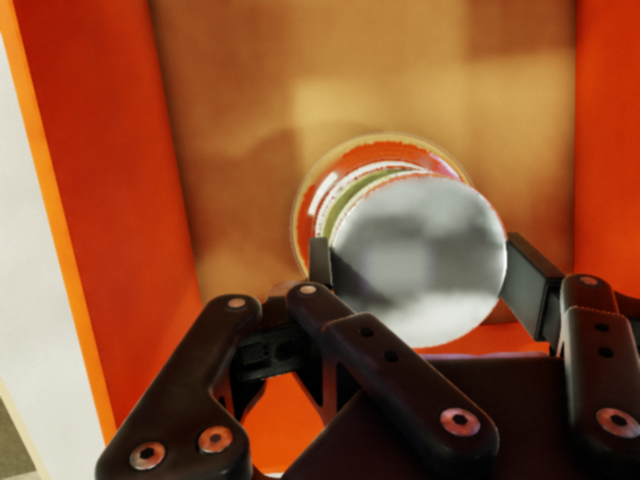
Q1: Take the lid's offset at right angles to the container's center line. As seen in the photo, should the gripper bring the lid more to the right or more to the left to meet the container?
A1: It should bring it more to the left.

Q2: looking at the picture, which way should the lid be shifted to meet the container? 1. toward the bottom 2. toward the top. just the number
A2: 2

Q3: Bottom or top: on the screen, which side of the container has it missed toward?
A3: bottom

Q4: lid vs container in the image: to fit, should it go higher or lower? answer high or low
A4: high
